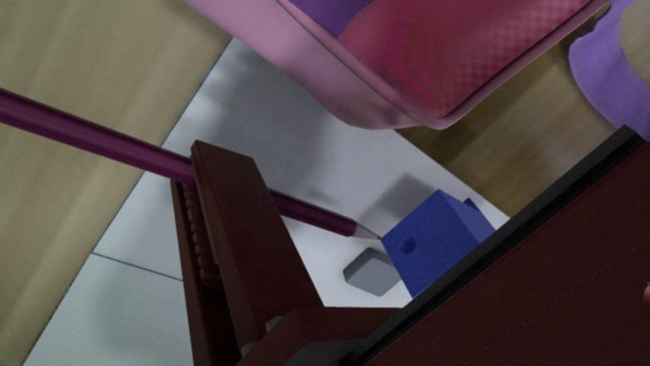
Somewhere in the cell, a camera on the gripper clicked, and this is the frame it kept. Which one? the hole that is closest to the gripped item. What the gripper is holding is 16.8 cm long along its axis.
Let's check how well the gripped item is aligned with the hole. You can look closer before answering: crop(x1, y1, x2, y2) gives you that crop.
crop(340, 180, 440, 280)
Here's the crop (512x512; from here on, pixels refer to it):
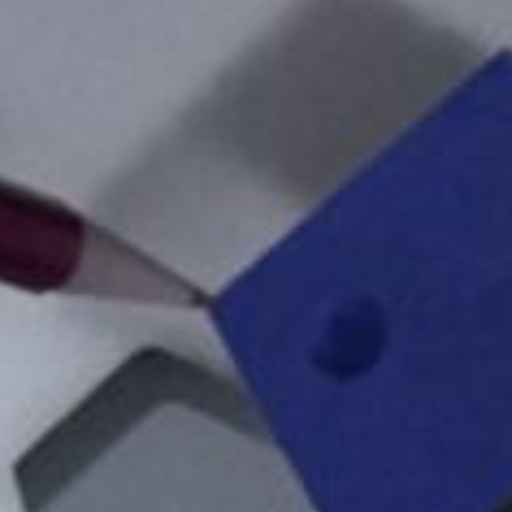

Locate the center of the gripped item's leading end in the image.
(216, 305)

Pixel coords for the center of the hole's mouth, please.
(345, 333)

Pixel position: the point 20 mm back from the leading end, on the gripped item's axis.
(61, 251)

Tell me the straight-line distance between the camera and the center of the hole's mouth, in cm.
19.9 cm

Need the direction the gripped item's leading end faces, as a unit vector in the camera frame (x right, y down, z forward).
[0.75, 0.32, 0.58]

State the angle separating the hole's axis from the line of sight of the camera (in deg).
32.8°

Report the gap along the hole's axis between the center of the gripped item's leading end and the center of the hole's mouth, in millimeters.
22.0 mm

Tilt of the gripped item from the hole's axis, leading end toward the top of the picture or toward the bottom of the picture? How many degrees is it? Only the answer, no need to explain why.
Down, 1.3°

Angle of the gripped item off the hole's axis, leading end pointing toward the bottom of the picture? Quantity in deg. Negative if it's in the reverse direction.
+1.3

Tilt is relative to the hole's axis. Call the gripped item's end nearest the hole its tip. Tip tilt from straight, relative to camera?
6.9° toward the camera.

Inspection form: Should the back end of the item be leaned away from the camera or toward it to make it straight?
The back end should be leaned 6.9° toward the camera.
